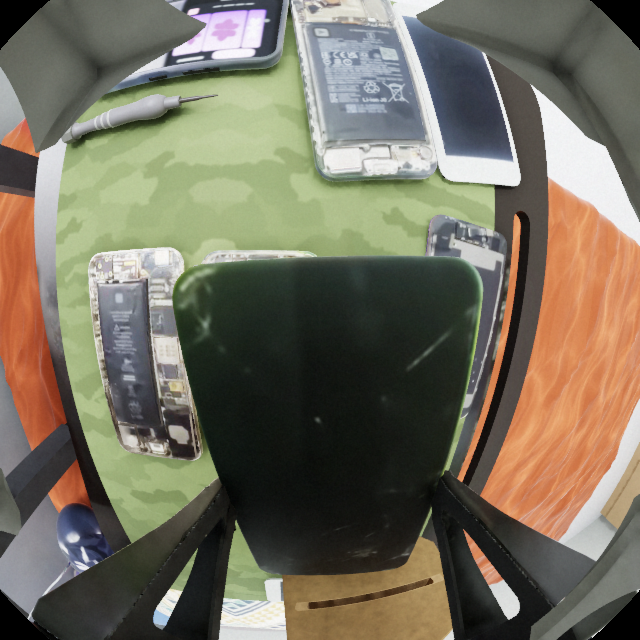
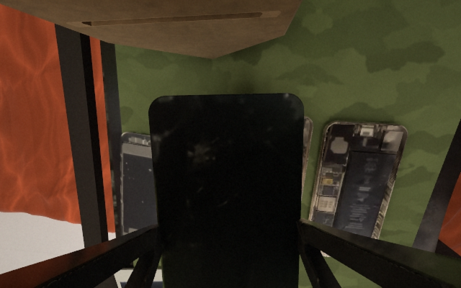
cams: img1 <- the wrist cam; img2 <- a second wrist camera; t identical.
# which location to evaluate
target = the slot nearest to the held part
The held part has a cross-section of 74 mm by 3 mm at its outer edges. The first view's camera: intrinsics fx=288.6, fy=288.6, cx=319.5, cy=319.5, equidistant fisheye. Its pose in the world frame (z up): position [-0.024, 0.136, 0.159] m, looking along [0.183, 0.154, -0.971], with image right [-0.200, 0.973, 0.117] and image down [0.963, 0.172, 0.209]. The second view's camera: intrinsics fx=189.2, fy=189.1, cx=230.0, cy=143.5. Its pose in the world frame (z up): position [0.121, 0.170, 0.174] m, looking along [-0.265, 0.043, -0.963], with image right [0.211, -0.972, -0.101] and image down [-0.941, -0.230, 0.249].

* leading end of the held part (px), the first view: (333, 573)
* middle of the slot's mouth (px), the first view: (373, 596)
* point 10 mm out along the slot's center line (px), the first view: (375, 590)
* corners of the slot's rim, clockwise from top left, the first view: (307, 602), (431, 576), (434, 582), (308, 609)
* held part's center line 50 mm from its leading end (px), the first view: (333, 530)
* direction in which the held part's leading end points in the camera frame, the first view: [0.03, 0.95, 0.31]
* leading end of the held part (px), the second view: (226, 94)
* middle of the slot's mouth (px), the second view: (168, 19)
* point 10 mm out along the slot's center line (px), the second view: (170, 46)
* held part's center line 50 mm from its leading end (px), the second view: (228, 194)
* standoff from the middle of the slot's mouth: 29.8 mm
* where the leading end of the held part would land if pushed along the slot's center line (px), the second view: (225, 23)
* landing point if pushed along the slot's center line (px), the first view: (332, 593)
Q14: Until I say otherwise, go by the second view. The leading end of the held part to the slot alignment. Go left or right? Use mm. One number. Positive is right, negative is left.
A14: -23.5
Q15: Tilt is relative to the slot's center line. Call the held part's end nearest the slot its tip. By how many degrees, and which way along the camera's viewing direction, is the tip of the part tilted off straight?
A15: 6° away from the camera
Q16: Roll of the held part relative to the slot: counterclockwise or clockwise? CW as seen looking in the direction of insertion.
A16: clockwise
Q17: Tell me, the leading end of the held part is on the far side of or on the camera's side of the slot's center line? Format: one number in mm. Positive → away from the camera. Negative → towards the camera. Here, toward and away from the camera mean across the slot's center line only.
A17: 0.8
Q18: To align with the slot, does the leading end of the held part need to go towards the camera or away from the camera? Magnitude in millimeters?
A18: towards, 0.8 mm
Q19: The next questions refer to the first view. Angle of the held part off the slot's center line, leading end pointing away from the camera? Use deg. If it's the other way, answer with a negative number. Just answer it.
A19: 6
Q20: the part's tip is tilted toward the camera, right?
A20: no
